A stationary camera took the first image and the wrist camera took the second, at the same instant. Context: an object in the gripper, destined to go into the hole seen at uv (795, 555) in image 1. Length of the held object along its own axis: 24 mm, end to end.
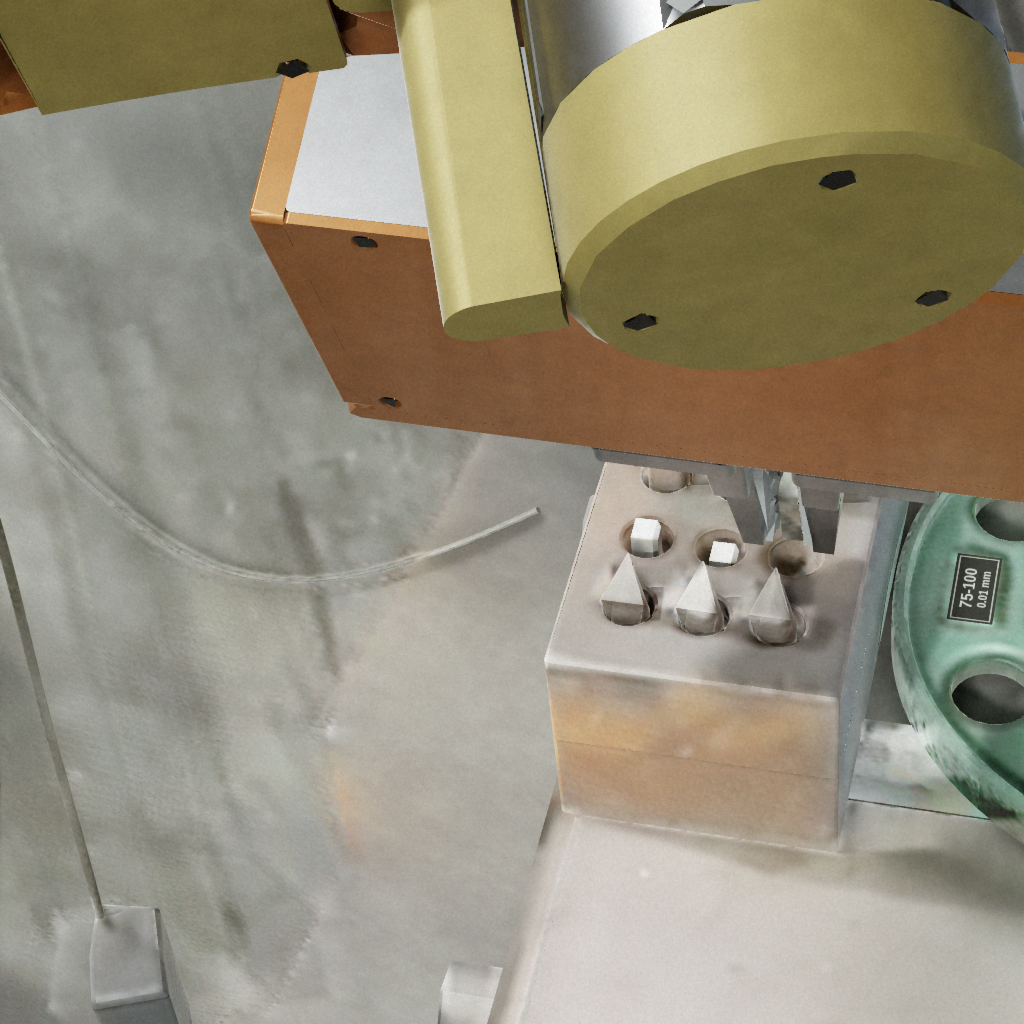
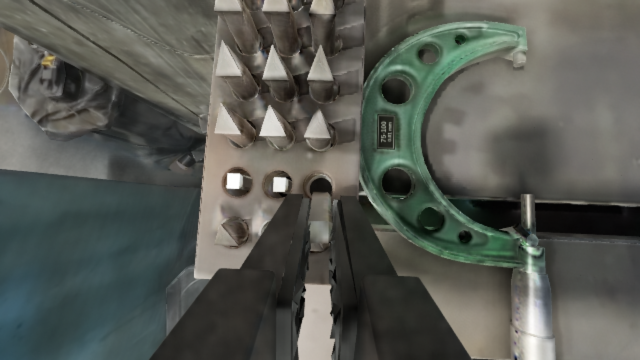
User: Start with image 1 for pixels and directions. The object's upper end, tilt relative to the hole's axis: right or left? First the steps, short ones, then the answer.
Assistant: Bottom at (798, 527)
20 mm back along its center line: (794, 491)
If it were straight, that would be at (798, 464)
The difference has a component of 3.7 px left
At about 4.73 px/mm, that's 3.7 / 4.73 = 0.8 mm
Its upper end leans asin(0.8 / 20) = 2° that way, so its bottom points right
So: Left
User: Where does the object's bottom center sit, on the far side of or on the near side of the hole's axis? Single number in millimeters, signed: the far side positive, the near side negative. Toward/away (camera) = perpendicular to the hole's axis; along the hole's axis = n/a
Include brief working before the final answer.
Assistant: Bottom at (798, 527), hole at (795, 555)
Gap along the axis ≈ 15.8 mm
Pushed straight in, it lands at (798, 575)
Its miss has a component of 19.9 px to the near side
Scale that way ≈ 3.33 px/mm
Offset = 19.9 / 3.33 = 6.0 mm
So: -6.0
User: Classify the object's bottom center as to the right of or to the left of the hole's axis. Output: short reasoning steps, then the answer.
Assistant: Bottom at (798, 527), hole at (795, 555)
Gap along the axis ≈ 15.8 mm
Pushed straight in, it lands at (798, 575)
Its miss has a component of 2.8 px right
Scale that way ≈ 4.49 px/mm
Offset = 2.8 / 4.49 = 0.6 mm
So: Right
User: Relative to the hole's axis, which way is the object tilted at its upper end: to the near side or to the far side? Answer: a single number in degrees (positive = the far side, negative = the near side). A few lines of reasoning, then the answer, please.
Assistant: Bottom at (798, 527)
20 mm back along its center line: (794, 491)
If it were straight, that would be at (798, 464)
The difference has a component of 23.0 px to the near side
At about 3.41 px/mm, that's 23.0 / 3.41 = 6.7 mm
Its upper end leans asin(6.7 / 20) = 20° that way, so its bottom points to the far side
So: -20
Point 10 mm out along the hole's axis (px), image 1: (795, 525)
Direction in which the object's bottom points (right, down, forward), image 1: [0.14, 0.39, 0.91]
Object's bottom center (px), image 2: (321, 200)
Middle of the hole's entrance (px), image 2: (319, 185)
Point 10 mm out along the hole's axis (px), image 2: (318, 184)
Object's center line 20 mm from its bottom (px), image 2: (320, 226)
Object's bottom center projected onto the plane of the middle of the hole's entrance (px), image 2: (322, 200)
